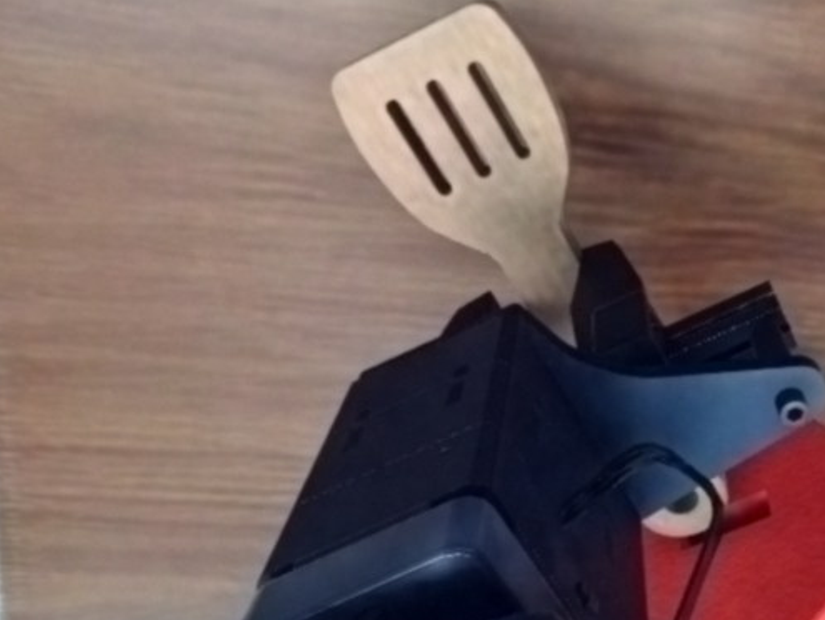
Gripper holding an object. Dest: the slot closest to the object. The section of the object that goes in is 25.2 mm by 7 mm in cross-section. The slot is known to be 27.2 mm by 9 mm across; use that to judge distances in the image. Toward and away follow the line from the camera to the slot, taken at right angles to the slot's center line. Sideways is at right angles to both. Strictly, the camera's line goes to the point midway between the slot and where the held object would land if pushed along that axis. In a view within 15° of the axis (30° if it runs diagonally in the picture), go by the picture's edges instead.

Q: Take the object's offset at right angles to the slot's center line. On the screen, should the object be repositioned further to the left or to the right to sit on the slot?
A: It should be repositioned further to the right.
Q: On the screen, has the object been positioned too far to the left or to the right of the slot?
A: It has been positioned too far to the left.
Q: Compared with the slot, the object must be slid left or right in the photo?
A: Right
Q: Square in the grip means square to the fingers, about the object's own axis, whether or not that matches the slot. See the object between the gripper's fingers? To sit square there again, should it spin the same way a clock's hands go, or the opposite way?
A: It should spin the opposite way to a clock's hands, by 3°.
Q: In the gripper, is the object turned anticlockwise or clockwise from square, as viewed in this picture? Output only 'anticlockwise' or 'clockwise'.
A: clockwise
